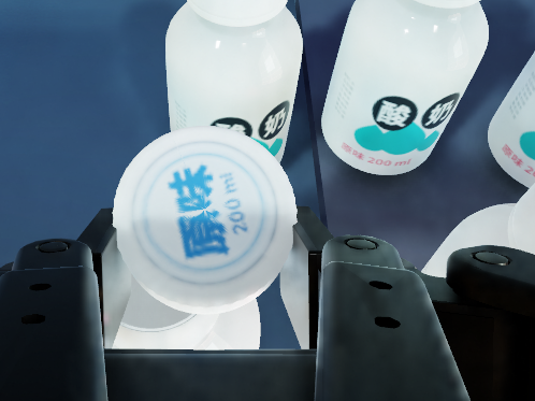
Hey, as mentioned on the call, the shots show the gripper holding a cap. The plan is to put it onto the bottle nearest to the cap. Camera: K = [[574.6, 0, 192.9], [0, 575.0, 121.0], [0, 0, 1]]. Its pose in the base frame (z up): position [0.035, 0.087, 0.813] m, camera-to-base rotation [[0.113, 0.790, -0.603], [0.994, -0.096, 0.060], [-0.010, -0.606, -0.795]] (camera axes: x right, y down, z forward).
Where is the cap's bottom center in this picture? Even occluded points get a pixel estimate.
[204, 226]

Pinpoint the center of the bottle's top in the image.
[153, 266]

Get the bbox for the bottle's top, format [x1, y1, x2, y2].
[85, 205, 222, 336]

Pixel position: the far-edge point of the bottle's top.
[151, 205]

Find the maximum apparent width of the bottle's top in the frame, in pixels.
139 px

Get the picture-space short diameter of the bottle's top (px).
128 px

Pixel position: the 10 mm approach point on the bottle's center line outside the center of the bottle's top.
[150, 248]

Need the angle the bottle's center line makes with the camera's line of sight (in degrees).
24 degrees

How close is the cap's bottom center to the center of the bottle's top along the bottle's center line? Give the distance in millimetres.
8.5 mm

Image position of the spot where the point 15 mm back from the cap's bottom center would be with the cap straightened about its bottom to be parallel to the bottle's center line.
[205, 194]

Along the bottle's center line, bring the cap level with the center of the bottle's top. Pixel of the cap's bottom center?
[204, 241]

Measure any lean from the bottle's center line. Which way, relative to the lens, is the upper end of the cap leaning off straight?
Toward the lens

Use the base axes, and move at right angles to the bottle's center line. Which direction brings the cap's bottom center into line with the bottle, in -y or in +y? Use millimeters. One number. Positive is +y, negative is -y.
-13.1

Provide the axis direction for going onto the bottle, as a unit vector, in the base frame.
[0.00, 0.00, -1.00]

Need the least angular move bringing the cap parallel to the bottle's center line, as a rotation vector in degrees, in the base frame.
[-2, -15, 0]

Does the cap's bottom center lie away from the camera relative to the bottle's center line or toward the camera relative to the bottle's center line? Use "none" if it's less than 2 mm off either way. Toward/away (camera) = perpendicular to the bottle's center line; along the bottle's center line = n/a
Away
